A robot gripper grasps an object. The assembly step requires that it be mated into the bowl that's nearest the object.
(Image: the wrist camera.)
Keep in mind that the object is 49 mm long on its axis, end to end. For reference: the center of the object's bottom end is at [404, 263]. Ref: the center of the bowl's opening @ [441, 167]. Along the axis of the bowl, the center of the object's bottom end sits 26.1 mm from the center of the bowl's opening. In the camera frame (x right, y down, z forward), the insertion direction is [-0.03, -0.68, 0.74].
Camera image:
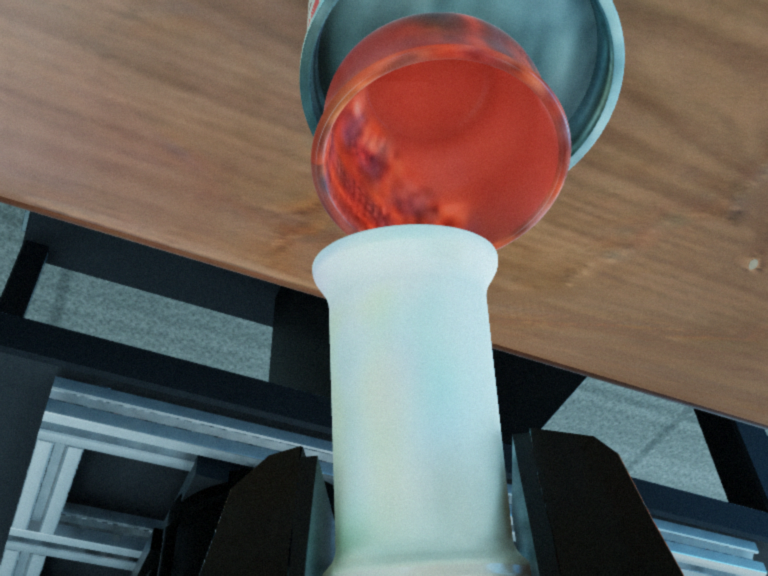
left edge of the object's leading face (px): [313, 271]
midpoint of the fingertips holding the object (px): [418, 476]
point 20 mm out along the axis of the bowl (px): [451, 237]
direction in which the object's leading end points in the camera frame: [-0.05, -0.93, 0.37]
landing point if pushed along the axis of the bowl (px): [397, 168]
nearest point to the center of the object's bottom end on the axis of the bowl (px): [454, 262]
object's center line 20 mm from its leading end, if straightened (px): [412, 355]
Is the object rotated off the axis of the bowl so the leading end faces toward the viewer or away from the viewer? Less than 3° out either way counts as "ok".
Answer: toward
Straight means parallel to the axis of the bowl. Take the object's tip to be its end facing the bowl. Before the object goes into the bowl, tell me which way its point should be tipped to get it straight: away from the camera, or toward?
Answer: Away
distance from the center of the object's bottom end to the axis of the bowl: 8.0 mm
